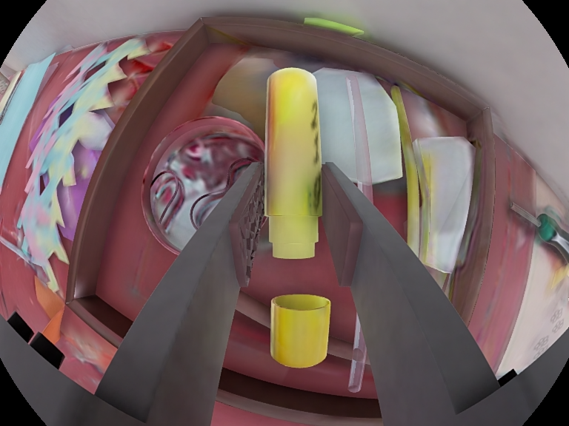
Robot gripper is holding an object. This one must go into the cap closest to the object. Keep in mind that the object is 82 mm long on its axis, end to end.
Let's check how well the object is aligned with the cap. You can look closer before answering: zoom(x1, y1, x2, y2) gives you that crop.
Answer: zoom(150, 80, 410, 340)
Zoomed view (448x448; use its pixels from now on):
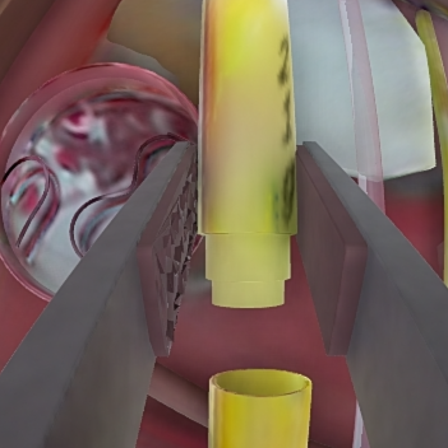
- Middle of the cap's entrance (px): [260, 381]
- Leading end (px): [248, 302]
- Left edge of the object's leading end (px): [212, 302]
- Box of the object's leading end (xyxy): [212, 298, 283, 307]
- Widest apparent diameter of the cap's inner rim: 89 px
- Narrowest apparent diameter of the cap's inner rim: 26 px
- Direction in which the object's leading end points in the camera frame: [0.00, 1.00, -0.06]
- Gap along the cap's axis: 18.8 mm
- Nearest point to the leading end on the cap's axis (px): [263, 304]
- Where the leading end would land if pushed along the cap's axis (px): [246, 377]
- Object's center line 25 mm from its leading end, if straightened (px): [250, 199]

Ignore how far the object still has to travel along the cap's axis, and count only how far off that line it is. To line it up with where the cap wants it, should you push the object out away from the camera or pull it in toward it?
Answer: Pull in

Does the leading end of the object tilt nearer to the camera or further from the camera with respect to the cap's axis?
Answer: Further

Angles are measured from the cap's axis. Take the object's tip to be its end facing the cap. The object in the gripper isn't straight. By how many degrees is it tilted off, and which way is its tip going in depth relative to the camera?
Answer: 3°, tip away from the camera

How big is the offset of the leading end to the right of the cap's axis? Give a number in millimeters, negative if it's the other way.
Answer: -3.6

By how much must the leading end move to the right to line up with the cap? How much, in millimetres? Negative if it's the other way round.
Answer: 3.6

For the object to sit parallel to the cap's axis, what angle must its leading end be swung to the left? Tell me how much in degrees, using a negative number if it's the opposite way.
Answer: 1
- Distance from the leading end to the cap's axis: 4.6 mm
